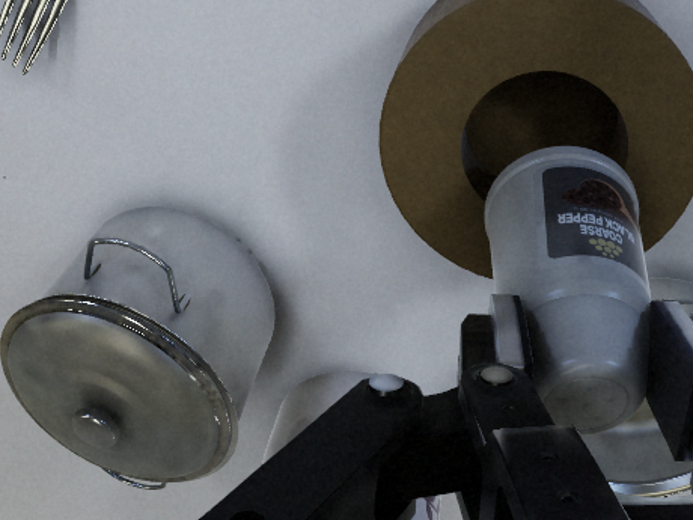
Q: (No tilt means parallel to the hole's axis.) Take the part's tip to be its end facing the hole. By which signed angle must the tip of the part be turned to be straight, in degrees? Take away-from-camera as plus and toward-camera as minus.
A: +7°

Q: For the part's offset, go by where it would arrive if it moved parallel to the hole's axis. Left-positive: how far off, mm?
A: -2.3 mm

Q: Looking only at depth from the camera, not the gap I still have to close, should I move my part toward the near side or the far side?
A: Toward the near side.

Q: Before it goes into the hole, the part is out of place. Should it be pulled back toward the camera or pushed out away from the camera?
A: Pulled back
